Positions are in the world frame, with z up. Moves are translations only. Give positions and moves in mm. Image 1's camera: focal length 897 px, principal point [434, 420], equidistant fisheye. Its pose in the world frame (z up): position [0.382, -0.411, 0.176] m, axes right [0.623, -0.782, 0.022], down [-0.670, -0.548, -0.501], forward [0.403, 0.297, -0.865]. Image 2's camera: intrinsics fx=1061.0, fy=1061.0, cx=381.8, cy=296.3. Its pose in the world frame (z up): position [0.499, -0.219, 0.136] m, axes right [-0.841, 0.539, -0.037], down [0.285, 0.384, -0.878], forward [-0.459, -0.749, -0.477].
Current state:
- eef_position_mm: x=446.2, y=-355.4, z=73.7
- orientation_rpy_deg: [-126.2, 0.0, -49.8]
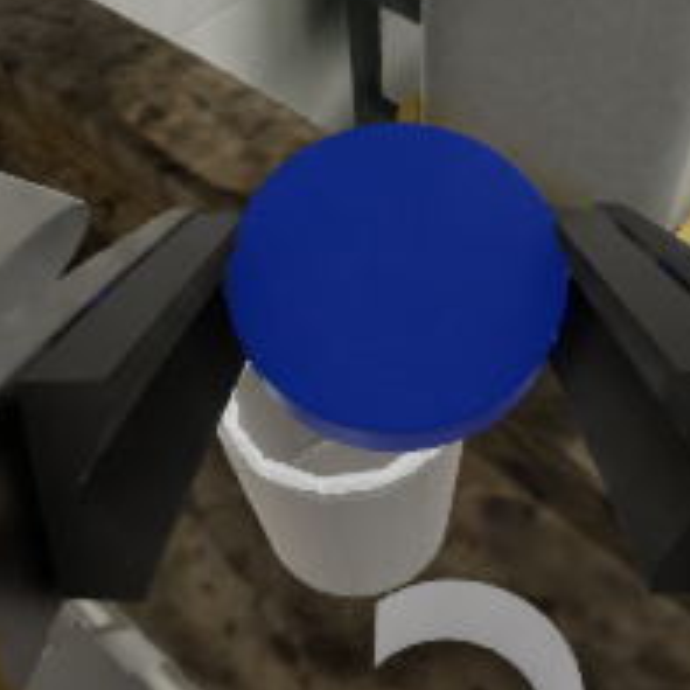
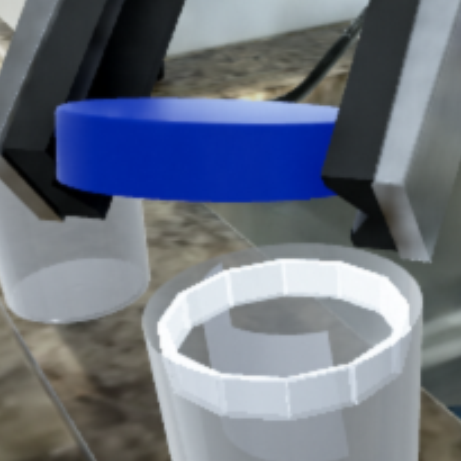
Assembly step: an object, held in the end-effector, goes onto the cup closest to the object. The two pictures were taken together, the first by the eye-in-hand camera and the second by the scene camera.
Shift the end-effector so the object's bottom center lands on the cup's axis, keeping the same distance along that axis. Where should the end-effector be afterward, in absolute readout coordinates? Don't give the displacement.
x=440.5, y=-347.5, z=73.7
